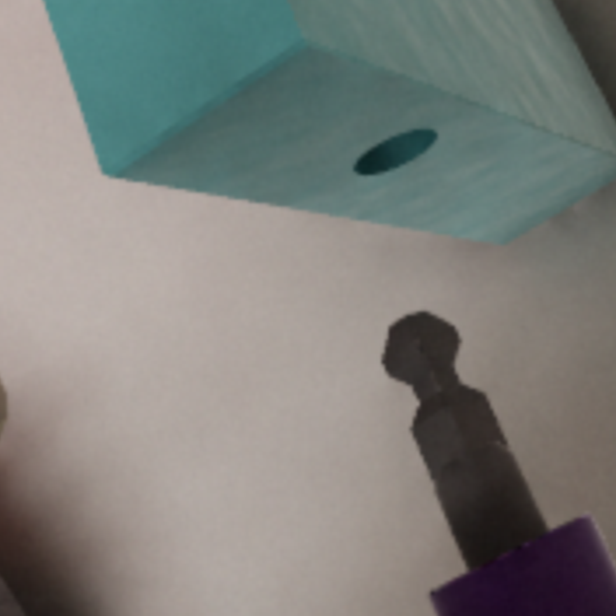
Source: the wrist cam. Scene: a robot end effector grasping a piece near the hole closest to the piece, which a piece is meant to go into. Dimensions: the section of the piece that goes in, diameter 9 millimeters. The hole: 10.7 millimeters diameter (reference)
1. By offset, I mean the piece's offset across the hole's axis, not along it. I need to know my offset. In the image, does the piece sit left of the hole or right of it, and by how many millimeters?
Left of it, 6.2 mm
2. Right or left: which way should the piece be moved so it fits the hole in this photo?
right
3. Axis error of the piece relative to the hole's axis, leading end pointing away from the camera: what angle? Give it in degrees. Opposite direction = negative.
-3
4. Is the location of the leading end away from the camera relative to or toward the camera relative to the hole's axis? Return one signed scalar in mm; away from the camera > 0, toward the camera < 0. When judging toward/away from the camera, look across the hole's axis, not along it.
-8.4
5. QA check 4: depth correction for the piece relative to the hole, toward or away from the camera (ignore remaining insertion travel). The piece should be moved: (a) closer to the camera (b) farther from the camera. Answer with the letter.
b
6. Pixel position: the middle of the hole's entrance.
(395, 152)
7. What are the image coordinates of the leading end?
(406, 317)
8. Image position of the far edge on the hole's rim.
(400, 166)
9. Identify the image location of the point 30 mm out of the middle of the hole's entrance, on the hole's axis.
(503, 392)
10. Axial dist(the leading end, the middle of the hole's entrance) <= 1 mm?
no
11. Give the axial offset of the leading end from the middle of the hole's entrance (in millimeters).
20.2 mm
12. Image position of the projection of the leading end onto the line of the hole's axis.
(466, 309)
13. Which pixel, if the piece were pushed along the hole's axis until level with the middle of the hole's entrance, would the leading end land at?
(336, 152)
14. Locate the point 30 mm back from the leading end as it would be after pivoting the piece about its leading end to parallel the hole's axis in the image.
(528, 603)
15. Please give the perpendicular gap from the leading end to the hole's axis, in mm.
10.4 mm
